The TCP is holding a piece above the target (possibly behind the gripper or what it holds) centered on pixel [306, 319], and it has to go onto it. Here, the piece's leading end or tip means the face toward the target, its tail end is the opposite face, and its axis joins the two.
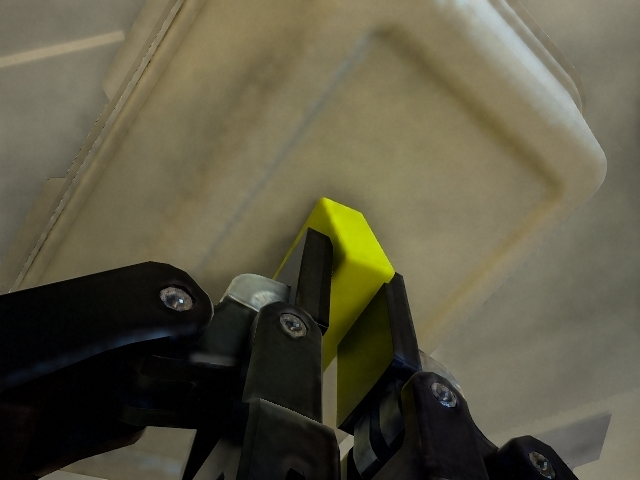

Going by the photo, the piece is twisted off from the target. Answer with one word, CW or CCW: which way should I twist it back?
CW
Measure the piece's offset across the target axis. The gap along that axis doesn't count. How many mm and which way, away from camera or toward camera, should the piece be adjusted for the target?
18.9 mm away from the camera.
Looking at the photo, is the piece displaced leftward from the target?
Yes
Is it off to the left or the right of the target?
left
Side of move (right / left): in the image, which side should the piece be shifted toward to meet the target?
Right
